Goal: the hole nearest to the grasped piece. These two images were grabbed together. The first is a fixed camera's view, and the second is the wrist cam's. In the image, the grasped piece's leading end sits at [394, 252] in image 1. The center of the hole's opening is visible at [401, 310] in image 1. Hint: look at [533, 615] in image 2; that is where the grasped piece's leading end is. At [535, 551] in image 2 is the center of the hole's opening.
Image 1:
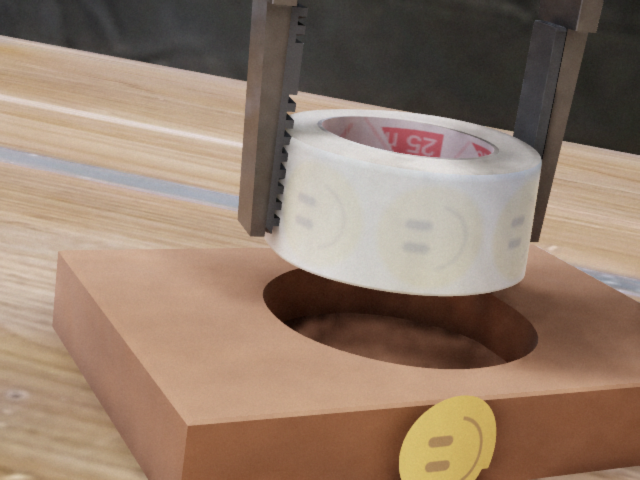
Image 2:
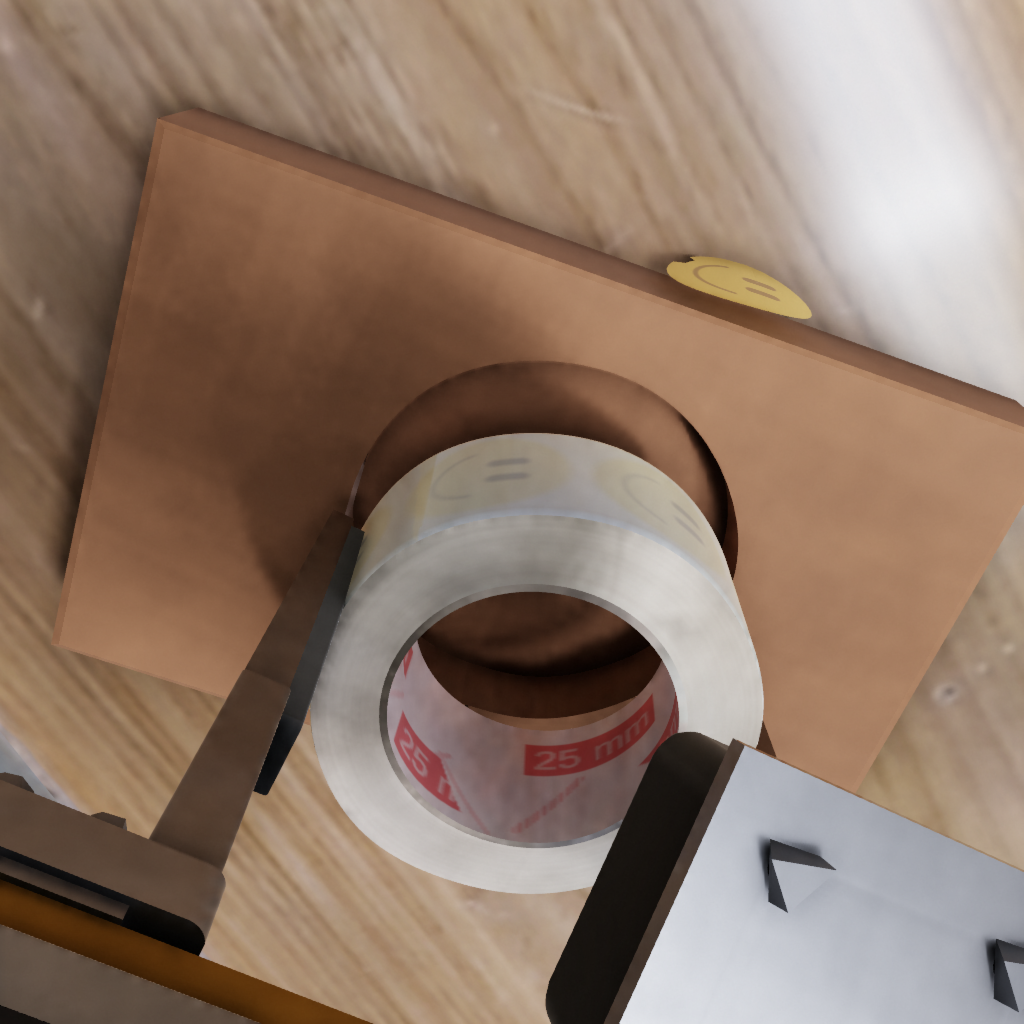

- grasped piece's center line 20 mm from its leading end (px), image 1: [405, 176]
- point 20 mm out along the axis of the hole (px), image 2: [531, 604]
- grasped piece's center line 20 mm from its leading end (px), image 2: [530, 681]
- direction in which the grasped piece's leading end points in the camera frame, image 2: [0.04, -0.43, 0.90]
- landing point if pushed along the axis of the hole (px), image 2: [535, 577]
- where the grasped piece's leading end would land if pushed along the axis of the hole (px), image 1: [386, 304]
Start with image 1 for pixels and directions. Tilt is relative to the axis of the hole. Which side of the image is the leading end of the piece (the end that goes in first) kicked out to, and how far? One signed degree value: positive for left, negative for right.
-2°
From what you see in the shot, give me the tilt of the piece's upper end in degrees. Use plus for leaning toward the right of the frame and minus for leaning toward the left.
-2°
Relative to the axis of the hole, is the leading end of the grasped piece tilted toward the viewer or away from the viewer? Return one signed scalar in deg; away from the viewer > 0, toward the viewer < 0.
-1
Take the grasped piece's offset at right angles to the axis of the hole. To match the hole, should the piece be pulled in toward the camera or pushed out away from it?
Pulled in
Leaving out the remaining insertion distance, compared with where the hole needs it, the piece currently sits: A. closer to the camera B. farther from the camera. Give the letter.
B
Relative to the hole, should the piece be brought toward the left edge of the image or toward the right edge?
It should be brought toward the right edge.
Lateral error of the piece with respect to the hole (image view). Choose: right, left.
Left
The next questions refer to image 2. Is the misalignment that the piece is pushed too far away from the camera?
Yes
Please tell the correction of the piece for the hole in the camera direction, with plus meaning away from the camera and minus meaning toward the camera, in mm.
-5.2 mm
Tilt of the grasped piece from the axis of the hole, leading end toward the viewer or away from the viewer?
toward
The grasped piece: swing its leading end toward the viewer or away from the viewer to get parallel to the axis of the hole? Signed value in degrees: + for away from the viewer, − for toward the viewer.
2
